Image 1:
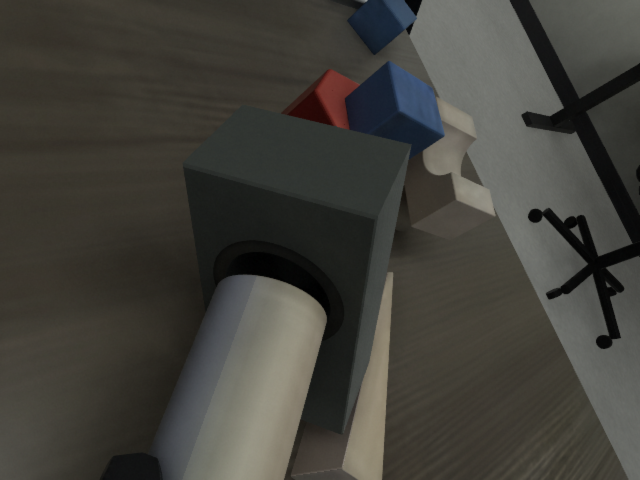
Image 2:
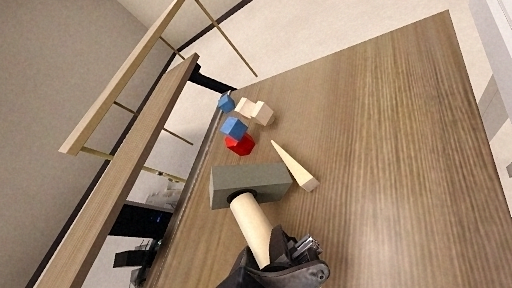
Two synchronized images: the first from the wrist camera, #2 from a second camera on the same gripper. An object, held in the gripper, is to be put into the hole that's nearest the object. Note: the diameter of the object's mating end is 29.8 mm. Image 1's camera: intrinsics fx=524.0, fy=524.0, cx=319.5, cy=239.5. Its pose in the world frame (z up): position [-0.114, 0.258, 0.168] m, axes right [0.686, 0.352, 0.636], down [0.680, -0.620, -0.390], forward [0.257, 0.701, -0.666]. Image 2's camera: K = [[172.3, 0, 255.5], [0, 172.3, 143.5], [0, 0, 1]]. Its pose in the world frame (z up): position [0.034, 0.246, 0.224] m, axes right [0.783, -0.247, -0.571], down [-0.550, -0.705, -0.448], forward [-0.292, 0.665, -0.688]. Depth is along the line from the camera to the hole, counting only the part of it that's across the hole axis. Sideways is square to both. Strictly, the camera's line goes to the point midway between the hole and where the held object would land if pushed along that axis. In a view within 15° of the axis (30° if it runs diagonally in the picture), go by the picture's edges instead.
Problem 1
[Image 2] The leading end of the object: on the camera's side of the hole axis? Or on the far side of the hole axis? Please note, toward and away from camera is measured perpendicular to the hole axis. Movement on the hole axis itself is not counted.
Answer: Camera's side
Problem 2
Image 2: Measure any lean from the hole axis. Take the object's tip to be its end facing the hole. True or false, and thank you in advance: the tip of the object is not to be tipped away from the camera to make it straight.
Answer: True
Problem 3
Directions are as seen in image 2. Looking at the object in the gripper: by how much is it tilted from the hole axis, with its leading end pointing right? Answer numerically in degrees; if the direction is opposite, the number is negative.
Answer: -16
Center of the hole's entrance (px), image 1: (276, 295)
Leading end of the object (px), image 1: (272, 303)
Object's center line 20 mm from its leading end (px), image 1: (247, 376)
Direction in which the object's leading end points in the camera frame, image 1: [0.25, -0.81, 0.53]
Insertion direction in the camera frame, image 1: [0.35, -0.62, 0.70]
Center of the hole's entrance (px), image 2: (242, 197)
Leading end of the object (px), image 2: (241, 200)
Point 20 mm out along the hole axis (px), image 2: (245, 213)
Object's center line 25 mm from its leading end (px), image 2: (251, 219)
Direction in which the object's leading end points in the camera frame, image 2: [-0.50, -0.60, 0.62]
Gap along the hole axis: 5 mm
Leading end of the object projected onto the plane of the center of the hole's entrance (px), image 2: (240, 197)
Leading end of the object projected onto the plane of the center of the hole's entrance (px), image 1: (279, 290)
